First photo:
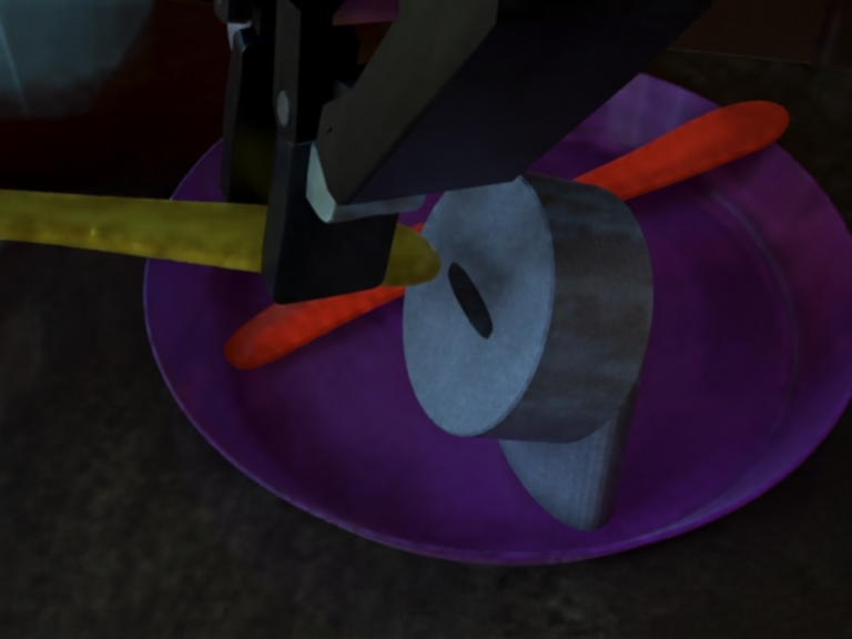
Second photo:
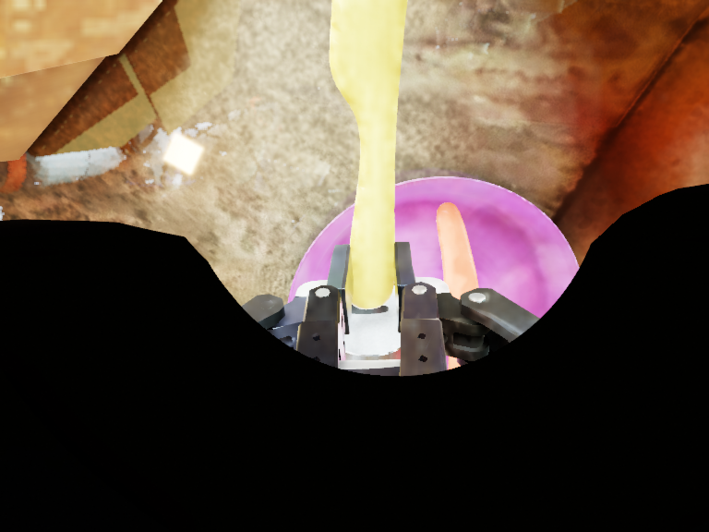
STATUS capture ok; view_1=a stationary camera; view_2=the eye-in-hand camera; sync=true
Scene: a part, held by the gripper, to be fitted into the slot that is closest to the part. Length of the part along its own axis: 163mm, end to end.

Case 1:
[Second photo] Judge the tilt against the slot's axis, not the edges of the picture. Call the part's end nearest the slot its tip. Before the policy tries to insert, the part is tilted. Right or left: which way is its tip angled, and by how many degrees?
Right, 4 degrees
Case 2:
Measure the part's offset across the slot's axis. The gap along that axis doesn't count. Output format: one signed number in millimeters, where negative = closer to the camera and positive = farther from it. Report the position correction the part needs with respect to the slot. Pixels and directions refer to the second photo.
9.9
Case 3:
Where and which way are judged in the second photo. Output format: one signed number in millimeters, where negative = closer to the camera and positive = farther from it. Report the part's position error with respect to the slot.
-9.9
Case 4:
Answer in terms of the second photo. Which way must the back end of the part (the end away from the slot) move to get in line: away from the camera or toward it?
Toward it
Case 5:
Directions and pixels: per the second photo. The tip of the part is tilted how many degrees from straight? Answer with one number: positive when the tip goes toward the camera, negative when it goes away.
+2°
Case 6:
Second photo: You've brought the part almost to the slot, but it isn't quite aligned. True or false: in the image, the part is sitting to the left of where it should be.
False
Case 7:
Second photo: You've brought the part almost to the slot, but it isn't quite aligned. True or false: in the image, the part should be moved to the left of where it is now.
True
